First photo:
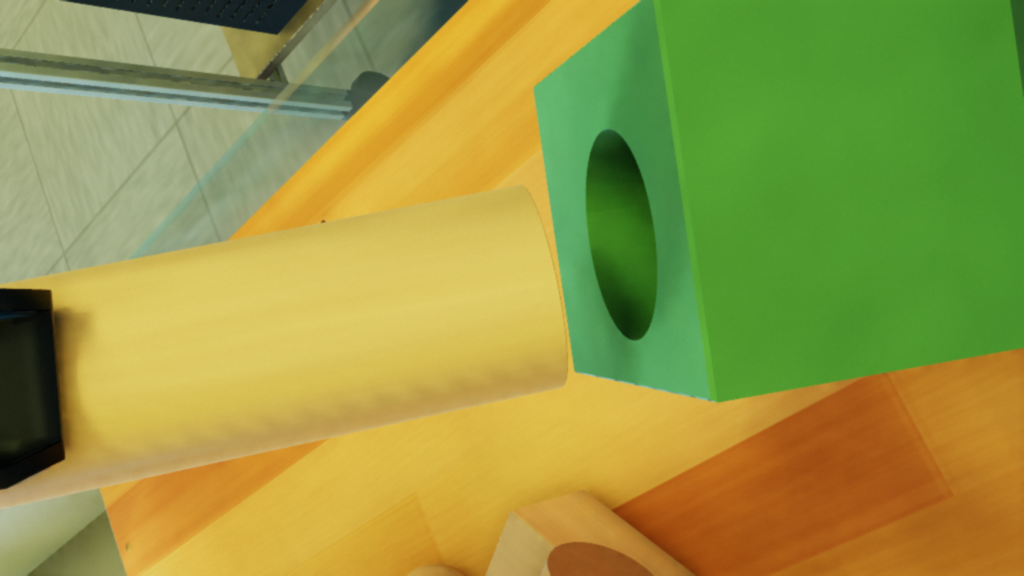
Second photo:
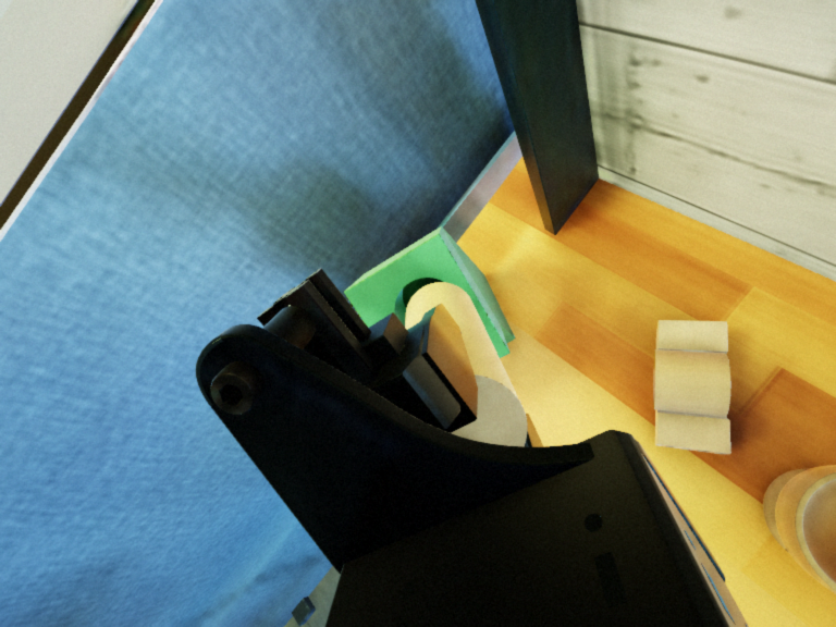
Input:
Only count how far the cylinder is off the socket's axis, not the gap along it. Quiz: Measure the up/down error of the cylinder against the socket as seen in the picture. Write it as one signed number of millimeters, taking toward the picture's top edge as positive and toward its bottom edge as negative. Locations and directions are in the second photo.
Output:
+0.9 mm

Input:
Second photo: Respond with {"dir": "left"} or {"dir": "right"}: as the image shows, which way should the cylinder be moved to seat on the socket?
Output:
{"dir": "left"}

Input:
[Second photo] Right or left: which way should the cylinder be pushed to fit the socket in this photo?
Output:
It should be pushed to the left.

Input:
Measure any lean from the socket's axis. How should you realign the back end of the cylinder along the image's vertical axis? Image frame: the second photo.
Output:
Tilt it up

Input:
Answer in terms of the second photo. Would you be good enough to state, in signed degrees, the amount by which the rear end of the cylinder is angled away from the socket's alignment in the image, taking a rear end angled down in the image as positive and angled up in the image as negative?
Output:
+2.2°

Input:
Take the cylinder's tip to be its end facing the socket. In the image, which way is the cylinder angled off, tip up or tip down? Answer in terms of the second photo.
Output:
Tip up

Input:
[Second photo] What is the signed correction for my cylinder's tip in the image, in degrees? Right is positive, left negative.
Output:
4.9°
